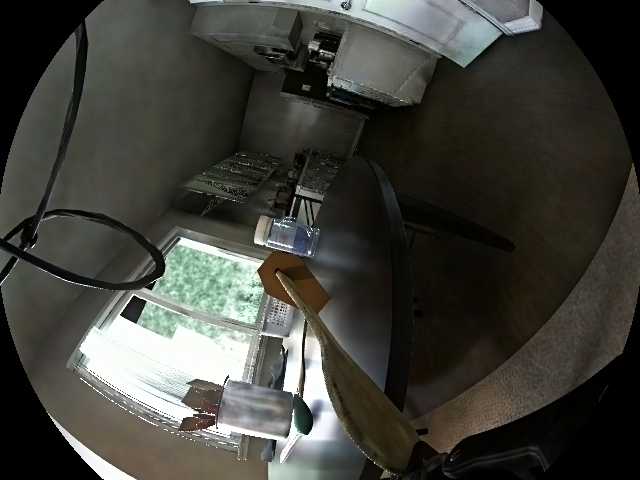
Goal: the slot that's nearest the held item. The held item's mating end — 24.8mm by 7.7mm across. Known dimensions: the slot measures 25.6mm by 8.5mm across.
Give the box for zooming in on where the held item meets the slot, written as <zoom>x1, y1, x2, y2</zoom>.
<zoom>230, 220, 330, 320</zoom>
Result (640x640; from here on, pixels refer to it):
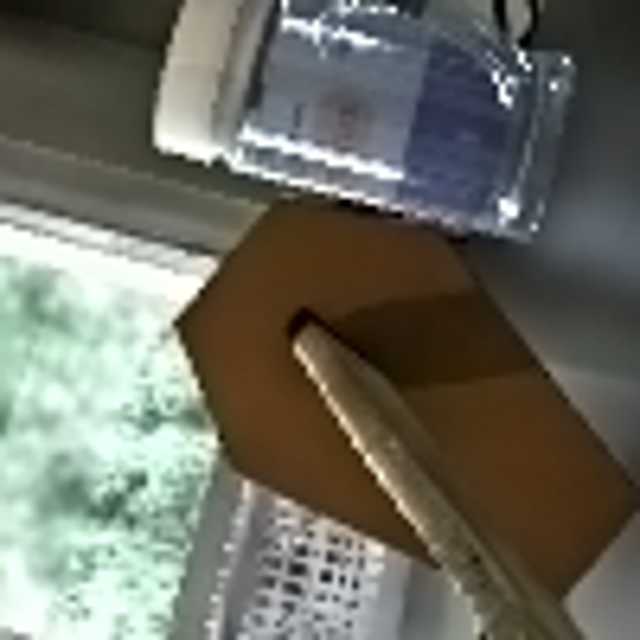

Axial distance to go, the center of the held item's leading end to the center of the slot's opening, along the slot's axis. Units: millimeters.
Can't tell exactly from nearly end-on: about 0 to 12 mm. A side view would help.

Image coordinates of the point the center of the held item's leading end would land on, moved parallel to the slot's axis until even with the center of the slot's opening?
(338, 357)

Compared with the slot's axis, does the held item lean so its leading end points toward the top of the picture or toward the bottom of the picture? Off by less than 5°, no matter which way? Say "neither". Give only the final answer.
Up

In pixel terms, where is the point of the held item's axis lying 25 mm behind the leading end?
(357, 391)

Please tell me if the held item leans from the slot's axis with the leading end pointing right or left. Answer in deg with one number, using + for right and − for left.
-11

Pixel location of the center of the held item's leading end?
(338, 358)

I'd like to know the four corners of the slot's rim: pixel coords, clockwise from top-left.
(303, 303), (385, 371), (363, 398), (280, 330)

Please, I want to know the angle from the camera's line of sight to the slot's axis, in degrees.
8

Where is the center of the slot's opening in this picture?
(333, 351)

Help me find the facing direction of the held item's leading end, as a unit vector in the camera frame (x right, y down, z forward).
[-0.33, -0.14, 0.94]

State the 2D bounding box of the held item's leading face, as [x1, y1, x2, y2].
[297, 324, 378, 391]
